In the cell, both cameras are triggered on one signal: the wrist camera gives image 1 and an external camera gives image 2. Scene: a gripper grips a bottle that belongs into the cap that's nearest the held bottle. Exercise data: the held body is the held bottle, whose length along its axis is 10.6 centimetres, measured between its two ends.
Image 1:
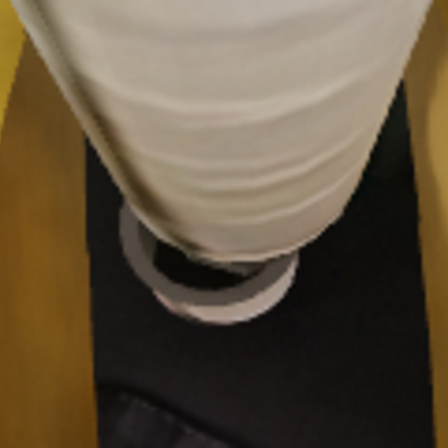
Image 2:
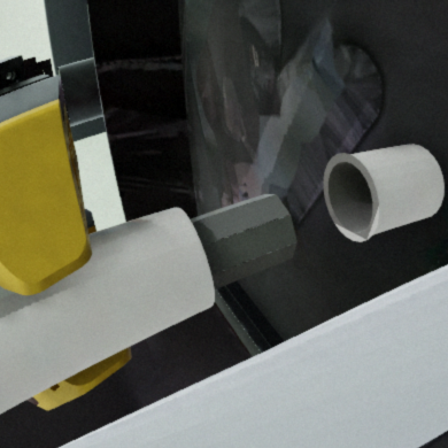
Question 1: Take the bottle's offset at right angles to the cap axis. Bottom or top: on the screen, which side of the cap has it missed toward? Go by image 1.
bottom

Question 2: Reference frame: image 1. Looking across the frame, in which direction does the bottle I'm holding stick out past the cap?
To the right.

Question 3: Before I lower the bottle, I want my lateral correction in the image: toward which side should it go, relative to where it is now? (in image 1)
The left.
